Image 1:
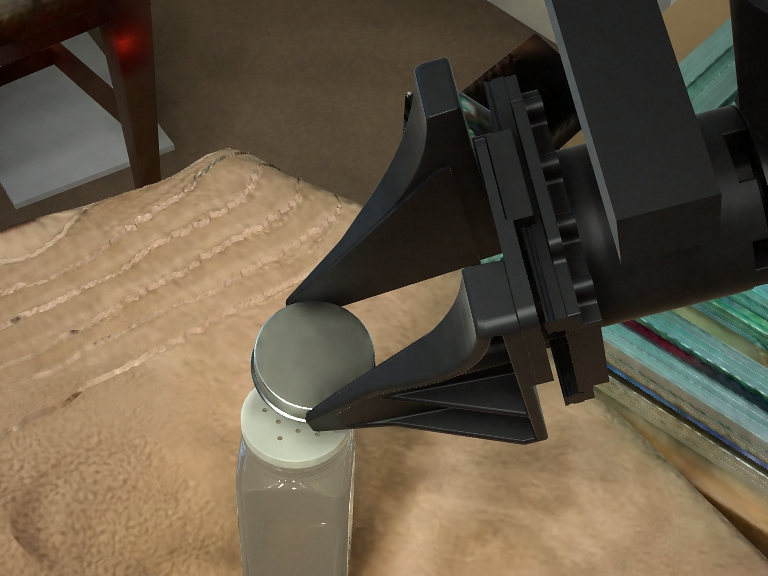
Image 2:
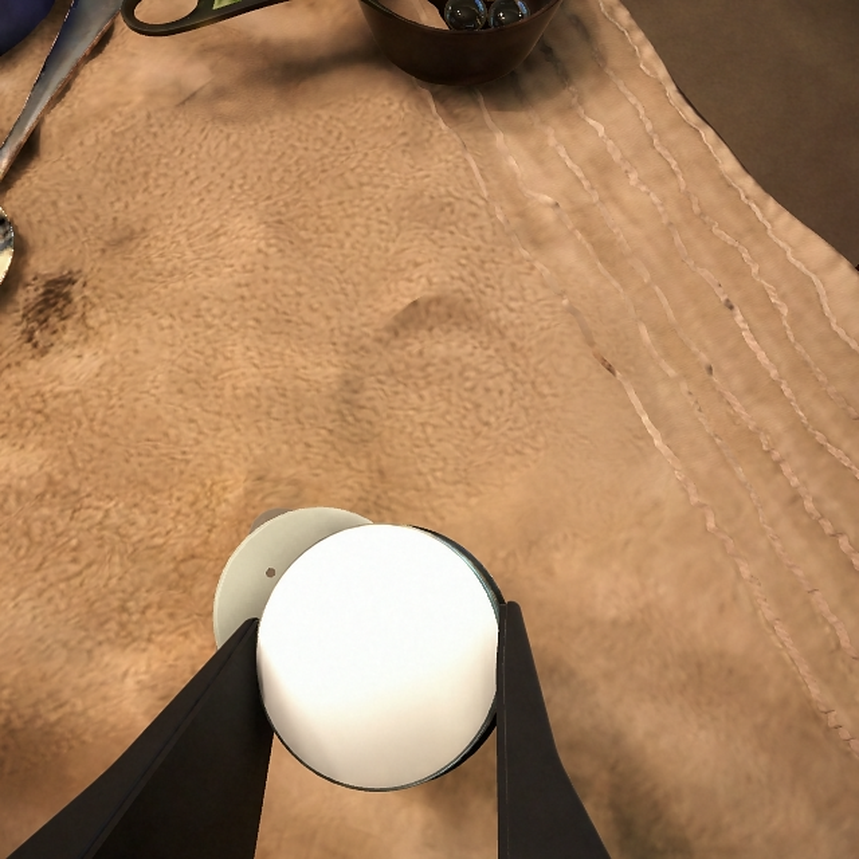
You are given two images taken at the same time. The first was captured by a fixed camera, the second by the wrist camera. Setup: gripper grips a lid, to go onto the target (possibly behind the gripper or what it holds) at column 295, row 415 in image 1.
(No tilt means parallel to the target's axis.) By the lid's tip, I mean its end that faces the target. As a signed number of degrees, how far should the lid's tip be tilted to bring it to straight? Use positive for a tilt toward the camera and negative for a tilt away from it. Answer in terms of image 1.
+13.2°

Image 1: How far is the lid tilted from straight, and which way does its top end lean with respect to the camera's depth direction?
13.2 degrees, top end toward the camera

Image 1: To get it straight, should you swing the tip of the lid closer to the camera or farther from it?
closer

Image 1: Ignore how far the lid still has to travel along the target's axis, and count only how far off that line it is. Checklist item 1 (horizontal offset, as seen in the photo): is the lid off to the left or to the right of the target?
Right

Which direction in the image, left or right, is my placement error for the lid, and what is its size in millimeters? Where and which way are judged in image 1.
Right, 6.5 mm

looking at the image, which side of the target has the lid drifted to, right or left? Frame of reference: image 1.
right

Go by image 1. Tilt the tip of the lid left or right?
Right

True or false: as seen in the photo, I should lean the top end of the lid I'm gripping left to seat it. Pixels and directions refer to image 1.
True

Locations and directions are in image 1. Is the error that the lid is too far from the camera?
Yes
